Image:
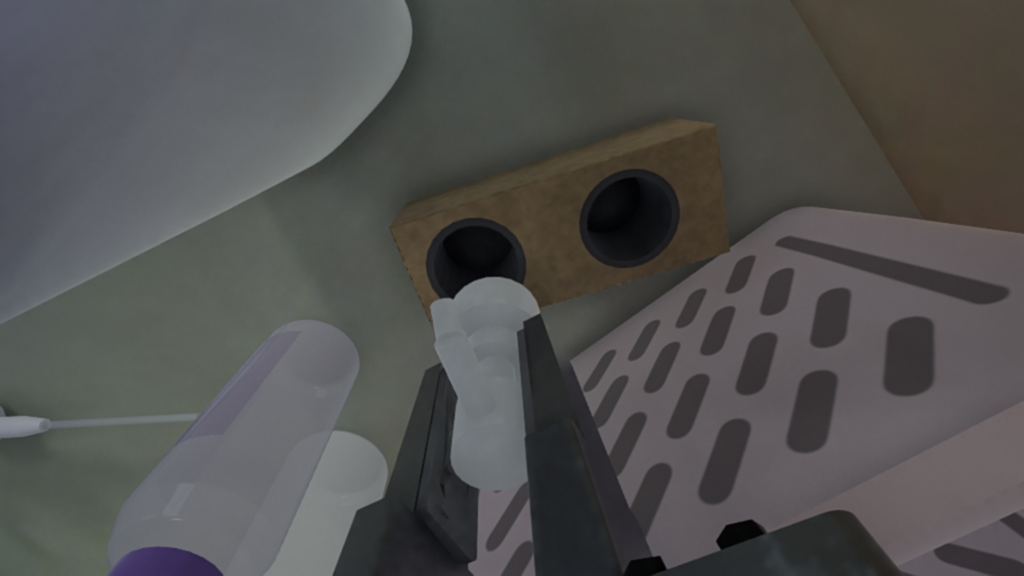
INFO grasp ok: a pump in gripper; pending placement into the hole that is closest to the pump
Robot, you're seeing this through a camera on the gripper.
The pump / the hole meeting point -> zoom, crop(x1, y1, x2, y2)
crop(380, 220, 720, 560)
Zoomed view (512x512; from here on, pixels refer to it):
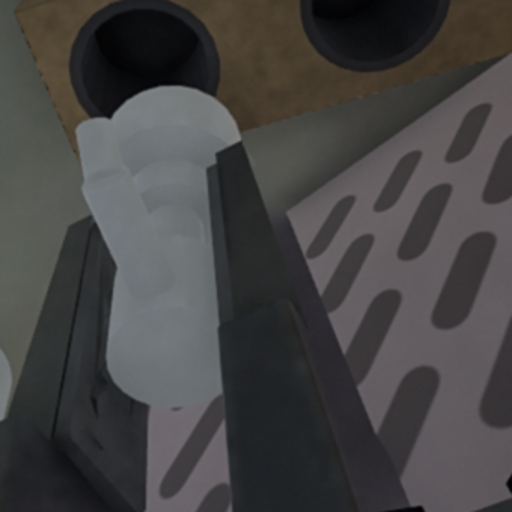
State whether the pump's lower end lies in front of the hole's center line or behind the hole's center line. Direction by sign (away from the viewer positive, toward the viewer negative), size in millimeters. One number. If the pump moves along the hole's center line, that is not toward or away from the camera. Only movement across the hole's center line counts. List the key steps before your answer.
Leading end at [172, 147], hole at [145, 71]
Gap along the axis ≈ 23.2 mm
Pushed straight in, it lands at [170, 97]
Its miss has a component of 26.5 px away from the viewer
Scale that way ≈ 4.39 px/mm
Offset = 26.5 / 4.39 = 6.0 mm
=> 6.0
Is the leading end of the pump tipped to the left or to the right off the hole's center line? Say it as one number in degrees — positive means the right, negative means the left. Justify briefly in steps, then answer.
Leading end at [172, 147]
50 mm back along its center line: [170, 344]
If it were straight, that would be at [181, 348]
The difference has a component of 11.3 px to the left
At about 8.74 px/mm, that's 11.3 / 8.74 = 1.3 mm
Its back end leans asin(1.3 / 50) = 1° that way, so its leading end points to the right
=> 1
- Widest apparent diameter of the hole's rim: 129 px
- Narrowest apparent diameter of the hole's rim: 121 px
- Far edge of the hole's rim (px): [146, 129]
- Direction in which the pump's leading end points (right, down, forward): [-0.03, -0.39, 0.92]
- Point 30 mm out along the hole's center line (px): [142, 134]
